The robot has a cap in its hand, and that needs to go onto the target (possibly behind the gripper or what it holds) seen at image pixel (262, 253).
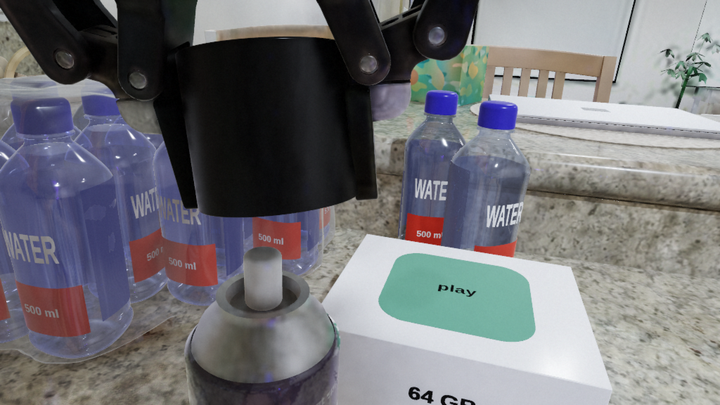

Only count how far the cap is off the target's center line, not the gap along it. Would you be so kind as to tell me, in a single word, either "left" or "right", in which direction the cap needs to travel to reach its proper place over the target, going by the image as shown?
left
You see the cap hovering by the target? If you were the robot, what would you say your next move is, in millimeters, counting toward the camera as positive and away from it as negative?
+10.0 mm
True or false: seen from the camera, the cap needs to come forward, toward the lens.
True
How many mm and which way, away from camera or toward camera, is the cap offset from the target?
10.0 mm away from the camera.
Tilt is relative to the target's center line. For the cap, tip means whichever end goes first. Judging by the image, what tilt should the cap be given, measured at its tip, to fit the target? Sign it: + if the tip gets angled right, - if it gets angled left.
-6°
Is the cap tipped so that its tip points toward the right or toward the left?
Its tip points toward the right.
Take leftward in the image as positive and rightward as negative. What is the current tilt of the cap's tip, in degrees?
-6°
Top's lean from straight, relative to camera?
10° away from the camera.
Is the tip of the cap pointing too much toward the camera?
Yes
